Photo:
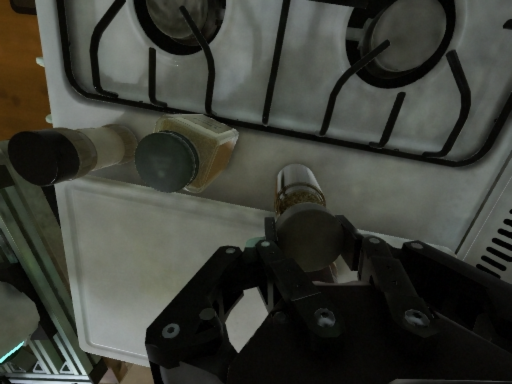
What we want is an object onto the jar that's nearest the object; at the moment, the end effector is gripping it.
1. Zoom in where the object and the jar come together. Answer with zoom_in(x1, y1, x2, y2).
zoom_in(260, 160, 370, 270)
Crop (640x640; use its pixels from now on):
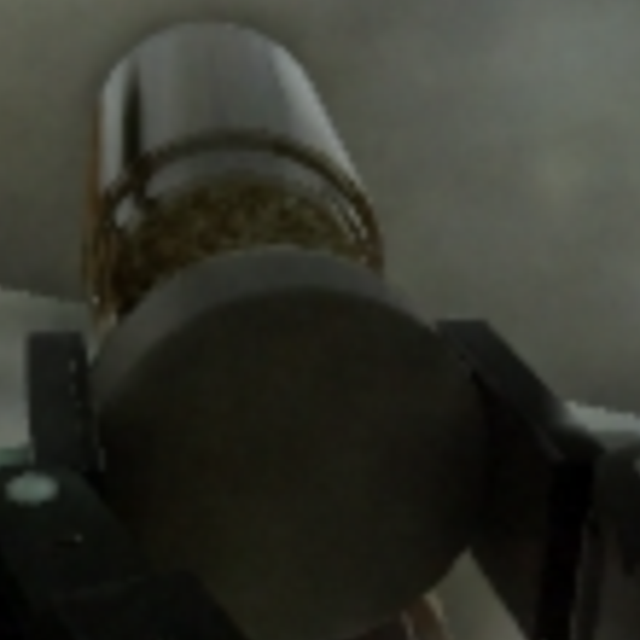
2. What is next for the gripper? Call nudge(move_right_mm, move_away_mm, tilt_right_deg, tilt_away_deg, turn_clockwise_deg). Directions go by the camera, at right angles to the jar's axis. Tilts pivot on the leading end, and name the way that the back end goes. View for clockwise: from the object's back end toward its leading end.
nudge(-0.9, -4.2, -7, 2, 0)
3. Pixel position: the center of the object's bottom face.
[265, 423]
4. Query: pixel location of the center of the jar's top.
[236, 307]
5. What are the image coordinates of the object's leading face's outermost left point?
[80, 461]
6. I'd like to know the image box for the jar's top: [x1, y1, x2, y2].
[92, 171, 385, 434]
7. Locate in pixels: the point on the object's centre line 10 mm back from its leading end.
[284, 463]
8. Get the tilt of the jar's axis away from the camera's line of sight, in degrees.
25 degrees
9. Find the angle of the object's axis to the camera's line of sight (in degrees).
29 degrees
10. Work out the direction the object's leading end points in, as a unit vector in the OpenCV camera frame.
[0.01, -0.28, 0.96]
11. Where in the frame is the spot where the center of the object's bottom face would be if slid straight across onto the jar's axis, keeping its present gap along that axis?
[252, 393]
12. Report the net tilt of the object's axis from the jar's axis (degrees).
7 degrees
